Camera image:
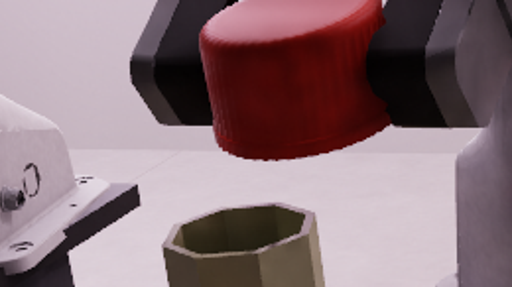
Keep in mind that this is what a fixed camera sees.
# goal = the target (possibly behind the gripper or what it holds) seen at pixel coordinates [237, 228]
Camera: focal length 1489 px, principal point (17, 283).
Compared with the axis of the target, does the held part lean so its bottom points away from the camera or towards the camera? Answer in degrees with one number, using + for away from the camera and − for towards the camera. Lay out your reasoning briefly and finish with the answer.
If it were straight, the held part would be seen about 75° from end-on
It's seen about 68° from end-on
Its upper end leans 75 - 68 = 7° towards the camera, so its bottom points away from the camera
Answer: +7
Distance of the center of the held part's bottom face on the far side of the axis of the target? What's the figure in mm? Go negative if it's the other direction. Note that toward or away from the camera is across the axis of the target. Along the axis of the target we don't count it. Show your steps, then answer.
Bottom at (308, 120), target at (237, 228)
Gap along the axis ≈ 13.4 mm
Pushed straight on, it lands at (318, 196)
Its miss has a component of 19.8 px away from the camera
Scale that way ≈ 1.95 px/mm
Offset = 19.8 / 1.95 = 10.2 mm
Answer: +10.2
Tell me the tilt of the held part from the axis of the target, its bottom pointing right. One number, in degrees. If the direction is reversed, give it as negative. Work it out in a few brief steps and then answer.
Bottom at (308, 120)
10 mm back along its center line: (297, 63)
If it were straight, that would be at (300, 61)
The difference has a component of 3.9 px left
At about 6.33 px/mm, that's 3.9 / 6.33 = 0.6 mm
Its upper end leans asin(0.6 / 10) = 3° that way, so its bottom points right
Answer: +3
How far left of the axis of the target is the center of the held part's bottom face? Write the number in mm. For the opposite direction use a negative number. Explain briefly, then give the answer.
Bottom at (308, 120), target at (237, 228)
Gap along the axis ≈ 13.4 mm
Pushed straight on, it lands at (318, 196)
Its miss has a component of 84.7 px right
Scale that way ≈ 6.17 px/mm
Offset = 84.7 / 6.17 = 13.7 mm
Answer: -13.7
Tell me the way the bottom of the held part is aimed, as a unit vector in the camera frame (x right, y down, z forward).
[0.26, 0.87, 0.43]
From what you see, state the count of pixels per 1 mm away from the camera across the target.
2.0
